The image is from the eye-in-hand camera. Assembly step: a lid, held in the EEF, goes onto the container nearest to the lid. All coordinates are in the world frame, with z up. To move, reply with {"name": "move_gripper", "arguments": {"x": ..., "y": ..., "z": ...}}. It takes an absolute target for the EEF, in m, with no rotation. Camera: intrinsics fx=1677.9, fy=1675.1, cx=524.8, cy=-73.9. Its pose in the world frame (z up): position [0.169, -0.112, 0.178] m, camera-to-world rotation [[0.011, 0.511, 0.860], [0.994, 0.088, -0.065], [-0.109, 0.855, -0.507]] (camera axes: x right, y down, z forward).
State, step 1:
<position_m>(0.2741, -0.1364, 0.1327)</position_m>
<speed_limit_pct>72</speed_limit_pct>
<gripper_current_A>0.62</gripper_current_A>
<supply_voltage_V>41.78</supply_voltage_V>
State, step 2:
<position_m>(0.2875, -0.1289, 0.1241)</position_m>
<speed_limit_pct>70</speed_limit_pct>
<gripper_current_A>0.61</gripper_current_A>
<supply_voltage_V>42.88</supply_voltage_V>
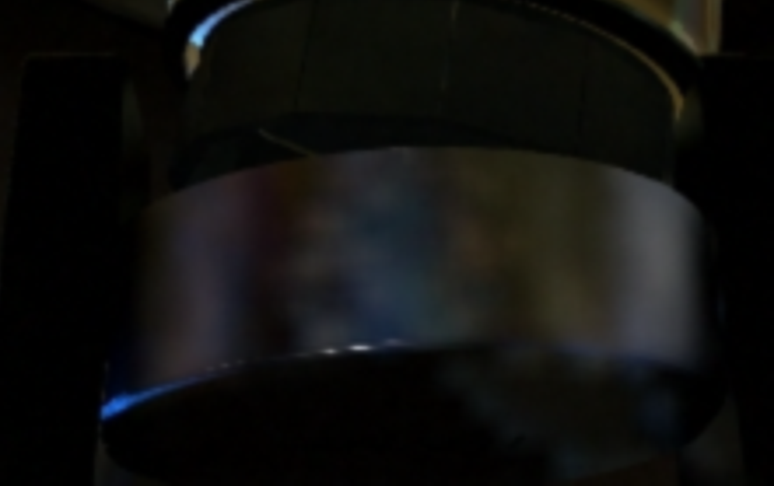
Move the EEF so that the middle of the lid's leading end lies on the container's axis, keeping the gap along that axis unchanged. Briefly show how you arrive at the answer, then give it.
Now at (0.2875, -0.1289, 0.1241)
Move by (0.0019, 0.0000, 0.0000)
x: 0.2875 + 0.0019 = 0.2894
y: -0.1289 + 0.0000 = -0.1289
z: 0.1241 + 0.0000 = 0.1241
Answer: {"name": "move_gripper", "arguments": {"x": 0.2894, "y": -0.1289, "z": 0.1241}}
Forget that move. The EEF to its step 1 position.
{"name": "move_gripper", "arguments": {"x": 0.2741, "y": -0.1364, "z": 0.1327}}
